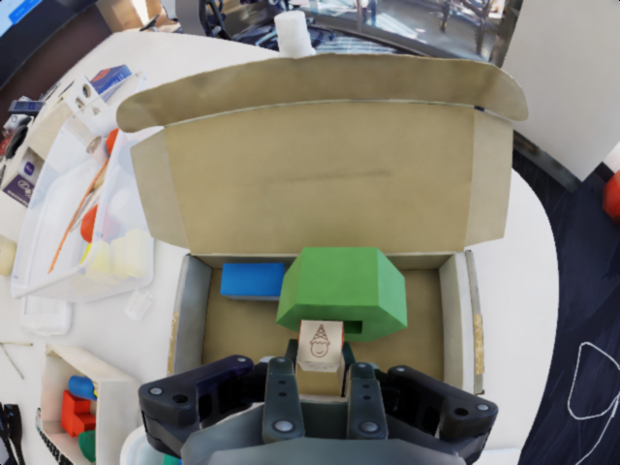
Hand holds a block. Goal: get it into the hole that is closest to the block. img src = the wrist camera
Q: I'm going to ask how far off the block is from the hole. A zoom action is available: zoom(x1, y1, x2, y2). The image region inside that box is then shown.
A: zoom(220, 270, 370, 420)
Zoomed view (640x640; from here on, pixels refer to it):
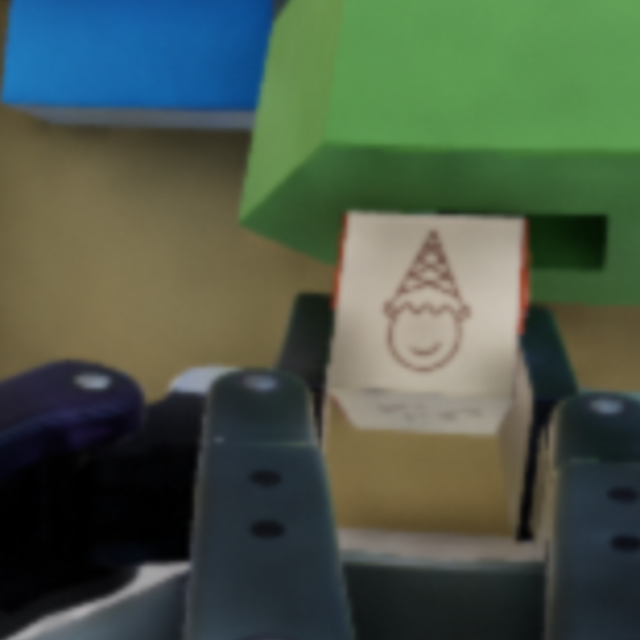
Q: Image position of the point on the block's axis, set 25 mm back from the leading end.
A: (429, 398)
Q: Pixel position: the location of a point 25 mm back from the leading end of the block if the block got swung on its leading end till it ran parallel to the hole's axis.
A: (427, 400)
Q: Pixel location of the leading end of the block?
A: (442, 248)
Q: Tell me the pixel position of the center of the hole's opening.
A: (513, 243)
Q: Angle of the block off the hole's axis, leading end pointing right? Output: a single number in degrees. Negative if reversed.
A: -0.9
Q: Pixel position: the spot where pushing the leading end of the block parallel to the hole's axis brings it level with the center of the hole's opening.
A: (443, 234)
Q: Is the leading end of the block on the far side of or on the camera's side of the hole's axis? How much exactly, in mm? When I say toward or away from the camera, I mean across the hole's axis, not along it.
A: Hard to tell from this view: probably between 9 mm to the camera's side and 1 mm to the far side. A closer look or another angle would help.
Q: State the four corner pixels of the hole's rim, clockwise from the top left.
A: (408, 208), (608, 214), (604, 270), (431, 265)
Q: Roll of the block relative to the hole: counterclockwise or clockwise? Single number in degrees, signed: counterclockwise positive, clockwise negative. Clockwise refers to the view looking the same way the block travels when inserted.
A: -1.4
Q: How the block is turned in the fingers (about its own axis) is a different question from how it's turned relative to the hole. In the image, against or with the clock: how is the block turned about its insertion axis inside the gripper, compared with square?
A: against the clock
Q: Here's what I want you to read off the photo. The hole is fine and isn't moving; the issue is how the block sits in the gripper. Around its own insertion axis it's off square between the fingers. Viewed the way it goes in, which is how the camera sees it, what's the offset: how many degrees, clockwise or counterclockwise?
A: 9.0 degrees counterclockwise
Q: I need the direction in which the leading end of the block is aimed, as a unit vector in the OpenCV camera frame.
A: [0.10, -0.75, 0.65]
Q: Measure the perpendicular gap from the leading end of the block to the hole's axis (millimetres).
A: 11 mm
